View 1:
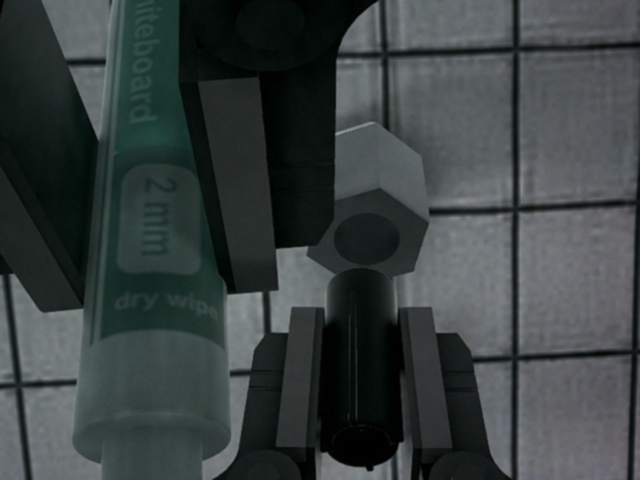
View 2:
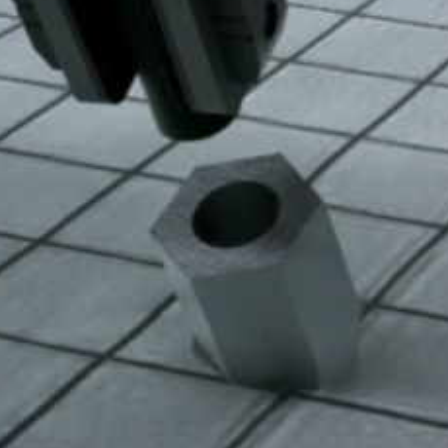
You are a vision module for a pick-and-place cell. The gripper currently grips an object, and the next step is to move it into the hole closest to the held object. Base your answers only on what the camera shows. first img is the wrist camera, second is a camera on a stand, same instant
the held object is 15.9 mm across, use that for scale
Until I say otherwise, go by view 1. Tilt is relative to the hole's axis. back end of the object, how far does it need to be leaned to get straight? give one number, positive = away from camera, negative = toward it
+2°
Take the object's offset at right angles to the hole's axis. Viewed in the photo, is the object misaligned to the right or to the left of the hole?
Left
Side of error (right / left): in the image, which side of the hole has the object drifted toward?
Left
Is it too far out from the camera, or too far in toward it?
Too far in toward the camera, 3 mm.
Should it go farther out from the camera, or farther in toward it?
Farther out from the camera, 3 mm.
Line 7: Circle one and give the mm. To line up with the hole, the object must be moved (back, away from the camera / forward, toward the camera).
Back, away from the camera, 3 mm
